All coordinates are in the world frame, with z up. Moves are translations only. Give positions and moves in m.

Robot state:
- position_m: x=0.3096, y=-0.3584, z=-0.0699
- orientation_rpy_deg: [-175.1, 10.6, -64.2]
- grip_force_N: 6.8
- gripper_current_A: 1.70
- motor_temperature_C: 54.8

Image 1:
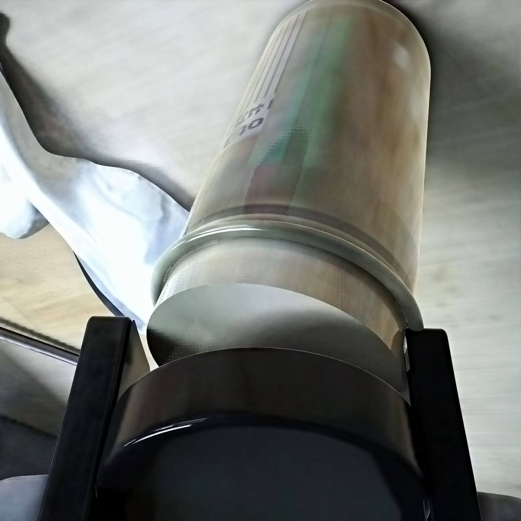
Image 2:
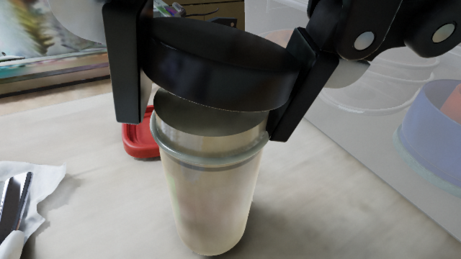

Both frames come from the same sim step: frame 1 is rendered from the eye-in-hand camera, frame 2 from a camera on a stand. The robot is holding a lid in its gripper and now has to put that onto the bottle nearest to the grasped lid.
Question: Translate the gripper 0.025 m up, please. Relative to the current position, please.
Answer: x=0.0000, y=0.0000, z=0.0250
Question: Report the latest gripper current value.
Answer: 1.70 A
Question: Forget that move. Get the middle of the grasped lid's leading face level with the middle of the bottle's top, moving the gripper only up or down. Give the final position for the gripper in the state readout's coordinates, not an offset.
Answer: x=0.3096, y=-0.3584, z=-0.0819
